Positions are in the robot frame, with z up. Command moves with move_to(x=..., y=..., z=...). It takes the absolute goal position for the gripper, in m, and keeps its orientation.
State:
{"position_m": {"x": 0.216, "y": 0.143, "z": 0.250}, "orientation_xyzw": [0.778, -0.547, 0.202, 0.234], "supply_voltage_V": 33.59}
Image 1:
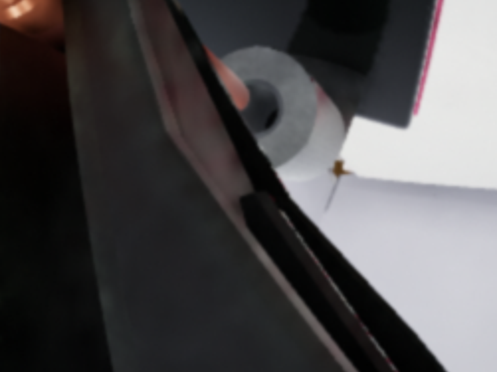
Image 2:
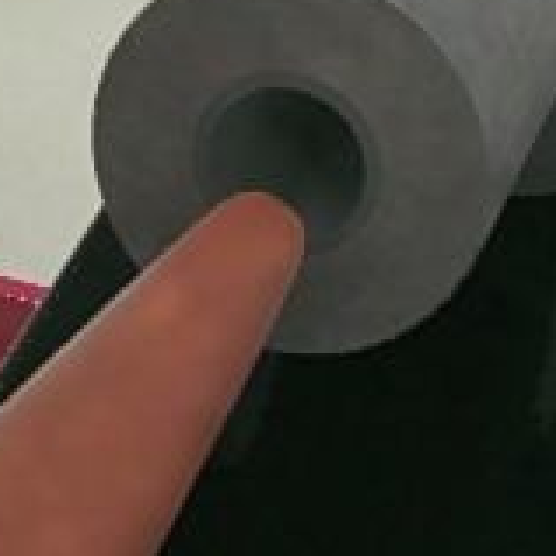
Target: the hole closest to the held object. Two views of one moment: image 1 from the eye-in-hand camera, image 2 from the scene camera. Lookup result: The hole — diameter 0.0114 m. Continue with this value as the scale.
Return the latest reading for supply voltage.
33.59 V
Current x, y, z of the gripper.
{"x": 0.216, "y": 0.143, "z": 0.250}
